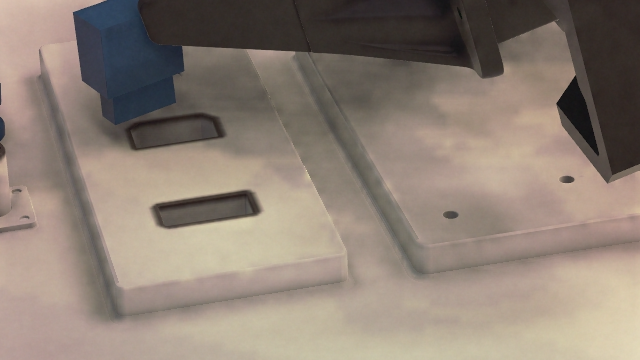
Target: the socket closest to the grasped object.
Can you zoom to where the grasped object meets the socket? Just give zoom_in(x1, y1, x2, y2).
zoom_in(0, 0, 310, 310)
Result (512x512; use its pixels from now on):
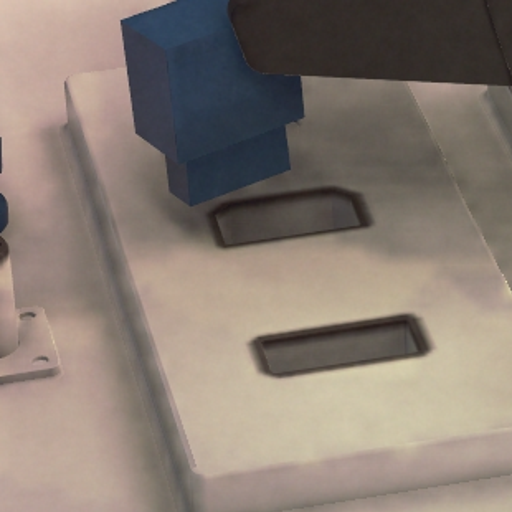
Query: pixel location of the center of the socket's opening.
[287, 215]
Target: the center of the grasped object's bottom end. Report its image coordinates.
[226, 178]
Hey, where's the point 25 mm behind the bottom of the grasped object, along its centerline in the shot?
[209, 18]
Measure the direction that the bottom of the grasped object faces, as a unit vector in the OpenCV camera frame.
[0.05, 0.86, 0.51]
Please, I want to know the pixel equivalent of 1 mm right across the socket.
7.0
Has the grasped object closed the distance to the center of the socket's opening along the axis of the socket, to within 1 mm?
No
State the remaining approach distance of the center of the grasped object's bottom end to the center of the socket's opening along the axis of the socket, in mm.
7 mm
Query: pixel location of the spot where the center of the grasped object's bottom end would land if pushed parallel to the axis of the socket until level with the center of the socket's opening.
[229, 223]
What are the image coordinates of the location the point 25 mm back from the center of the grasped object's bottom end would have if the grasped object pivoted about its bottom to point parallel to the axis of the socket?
[214, 17]
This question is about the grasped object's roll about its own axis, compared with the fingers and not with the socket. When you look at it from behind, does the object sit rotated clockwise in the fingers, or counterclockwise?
counterclockwise
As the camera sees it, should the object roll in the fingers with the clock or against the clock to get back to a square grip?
with the clock
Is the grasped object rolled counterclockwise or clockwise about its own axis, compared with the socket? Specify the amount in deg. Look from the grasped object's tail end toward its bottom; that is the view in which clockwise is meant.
Counterclockwise, 22 degrees
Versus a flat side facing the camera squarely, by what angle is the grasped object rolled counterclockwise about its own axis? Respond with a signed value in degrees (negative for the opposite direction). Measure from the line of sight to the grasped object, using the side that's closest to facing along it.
30
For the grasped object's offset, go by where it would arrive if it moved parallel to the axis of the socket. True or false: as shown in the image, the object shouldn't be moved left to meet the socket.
True
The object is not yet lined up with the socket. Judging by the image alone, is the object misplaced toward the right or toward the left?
Toward the left
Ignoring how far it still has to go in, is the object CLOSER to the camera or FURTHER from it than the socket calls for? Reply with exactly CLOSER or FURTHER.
CLOSER
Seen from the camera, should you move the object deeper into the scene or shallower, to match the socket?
Deeper
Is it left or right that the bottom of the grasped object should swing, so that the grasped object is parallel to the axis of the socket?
Left
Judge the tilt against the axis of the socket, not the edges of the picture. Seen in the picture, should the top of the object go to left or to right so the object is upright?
right
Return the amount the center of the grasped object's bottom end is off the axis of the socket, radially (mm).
8 mm
